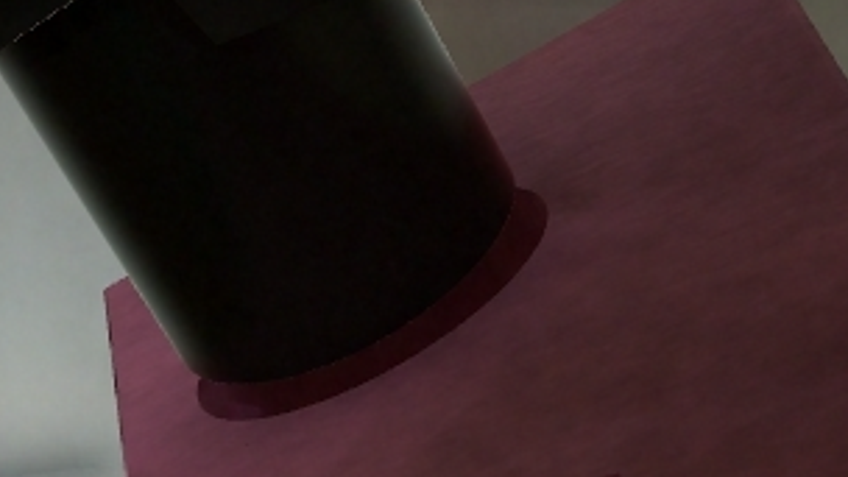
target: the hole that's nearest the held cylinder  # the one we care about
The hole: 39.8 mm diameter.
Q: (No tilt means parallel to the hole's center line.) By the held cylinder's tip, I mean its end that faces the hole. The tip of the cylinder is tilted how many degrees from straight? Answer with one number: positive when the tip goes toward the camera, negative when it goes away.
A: -7°
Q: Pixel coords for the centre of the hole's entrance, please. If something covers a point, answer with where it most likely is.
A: [371, 301]
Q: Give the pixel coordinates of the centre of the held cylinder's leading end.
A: [346, 264]
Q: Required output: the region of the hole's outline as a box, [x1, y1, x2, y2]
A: [196, 187, 547, 419]
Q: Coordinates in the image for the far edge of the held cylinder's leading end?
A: [305, 196]
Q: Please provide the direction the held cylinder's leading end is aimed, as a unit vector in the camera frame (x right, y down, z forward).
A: [0.47, 0.76, 0.46]
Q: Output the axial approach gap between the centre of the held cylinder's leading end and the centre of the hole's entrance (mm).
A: 5
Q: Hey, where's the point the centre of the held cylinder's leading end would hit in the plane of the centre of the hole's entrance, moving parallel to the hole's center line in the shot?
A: [368, 301]
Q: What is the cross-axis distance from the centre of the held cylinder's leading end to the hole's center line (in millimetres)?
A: 1
